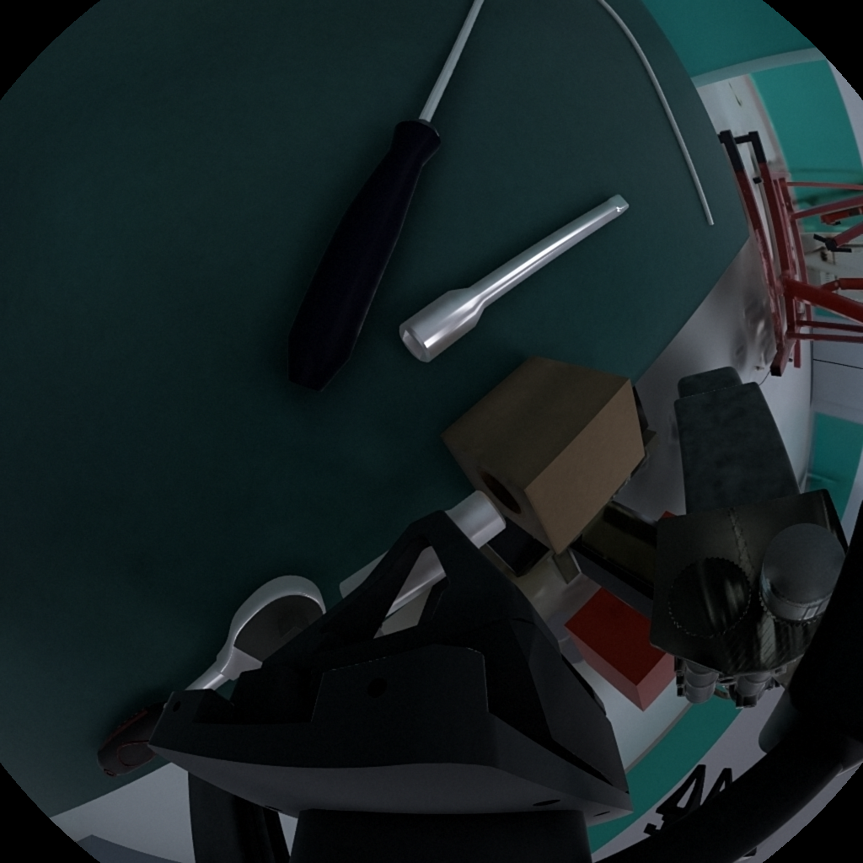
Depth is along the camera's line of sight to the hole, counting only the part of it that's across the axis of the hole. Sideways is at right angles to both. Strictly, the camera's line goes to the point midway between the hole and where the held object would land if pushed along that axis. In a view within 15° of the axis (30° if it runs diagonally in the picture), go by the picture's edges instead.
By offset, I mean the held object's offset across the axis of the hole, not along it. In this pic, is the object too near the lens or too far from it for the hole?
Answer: Too far

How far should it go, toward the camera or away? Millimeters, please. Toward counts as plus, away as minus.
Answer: +6.7 mm

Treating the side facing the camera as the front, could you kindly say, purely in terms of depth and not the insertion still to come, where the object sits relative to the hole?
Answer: Behind it

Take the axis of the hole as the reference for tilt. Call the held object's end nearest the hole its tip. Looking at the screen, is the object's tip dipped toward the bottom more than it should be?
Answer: Yes

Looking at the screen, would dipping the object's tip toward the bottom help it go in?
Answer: No

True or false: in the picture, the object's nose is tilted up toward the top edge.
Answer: False

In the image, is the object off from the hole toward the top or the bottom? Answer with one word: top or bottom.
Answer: bottom

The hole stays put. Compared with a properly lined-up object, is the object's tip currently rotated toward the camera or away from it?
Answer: The tip is rotated 2° toward the camera.

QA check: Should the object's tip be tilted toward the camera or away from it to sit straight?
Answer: The tip should be tilted 2° away from the camera.
